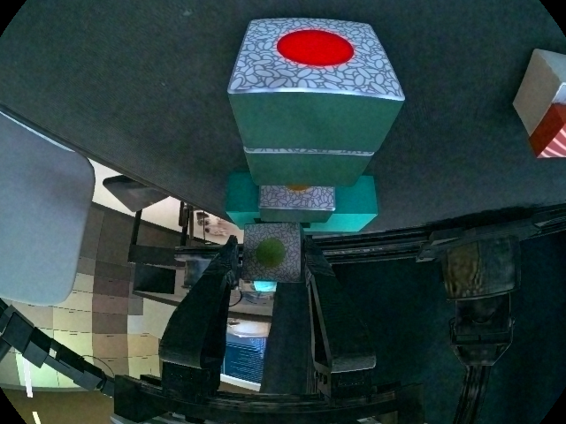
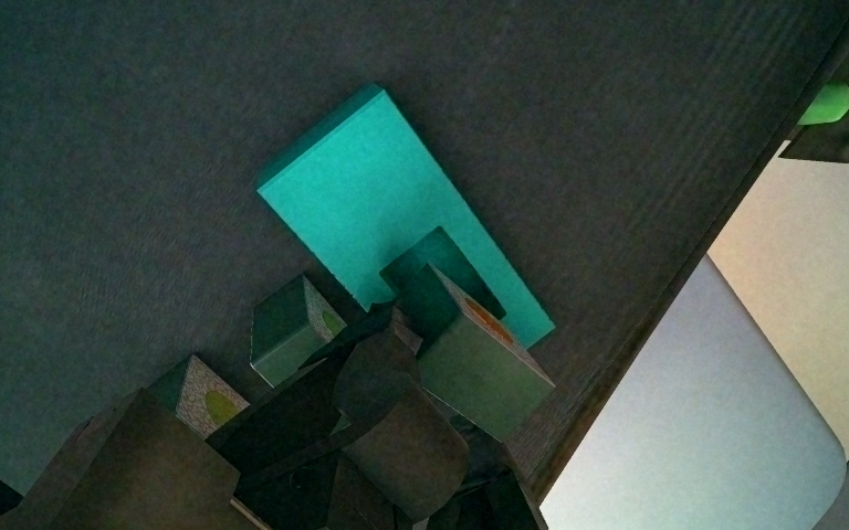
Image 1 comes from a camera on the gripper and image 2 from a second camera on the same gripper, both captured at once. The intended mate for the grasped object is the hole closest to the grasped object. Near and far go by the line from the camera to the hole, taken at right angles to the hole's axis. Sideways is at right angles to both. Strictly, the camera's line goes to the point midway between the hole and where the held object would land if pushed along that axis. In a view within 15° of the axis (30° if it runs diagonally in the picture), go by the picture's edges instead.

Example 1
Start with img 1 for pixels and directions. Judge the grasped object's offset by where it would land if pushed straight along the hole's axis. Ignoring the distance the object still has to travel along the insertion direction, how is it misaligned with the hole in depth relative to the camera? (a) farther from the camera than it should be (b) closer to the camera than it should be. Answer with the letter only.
b
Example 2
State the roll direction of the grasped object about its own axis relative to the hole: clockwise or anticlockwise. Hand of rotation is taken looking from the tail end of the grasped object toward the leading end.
Anticlockwise
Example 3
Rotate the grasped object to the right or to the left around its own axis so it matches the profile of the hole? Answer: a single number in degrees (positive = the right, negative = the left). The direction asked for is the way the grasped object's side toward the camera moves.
11
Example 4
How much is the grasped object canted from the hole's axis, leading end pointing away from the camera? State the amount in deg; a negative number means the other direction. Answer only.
-1
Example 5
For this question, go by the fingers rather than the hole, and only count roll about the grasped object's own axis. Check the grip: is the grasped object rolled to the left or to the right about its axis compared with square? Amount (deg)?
Left, 13 deg
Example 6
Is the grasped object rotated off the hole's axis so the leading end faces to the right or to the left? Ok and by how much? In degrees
0 deg
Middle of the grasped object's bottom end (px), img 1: x=275, y=226
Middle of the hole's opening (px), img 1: x=283, y=223
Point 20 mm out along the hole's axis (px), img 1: x=282, y=251
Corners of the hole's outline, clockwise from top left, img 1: x=253, y=217, x=313, y=218, x=310, y=228, x=257, y=227
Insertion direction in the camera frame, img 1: [0.03, -0.95, 0.32]
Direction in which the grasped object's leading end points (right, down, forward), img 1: [0.02, -0.95, 0.31]
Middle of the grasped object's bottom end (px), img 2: x=446, y=320
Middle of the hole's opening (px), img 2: x=445, y=294
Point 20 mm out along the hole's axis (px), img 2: x=463, y=322
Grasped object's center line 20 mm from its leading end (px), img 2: x=465, y=350
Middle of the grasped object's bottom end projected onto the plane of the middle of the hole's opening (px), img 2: x=443, y=315
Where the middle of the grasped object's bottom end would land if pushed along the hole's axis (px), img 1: x=275, y=221
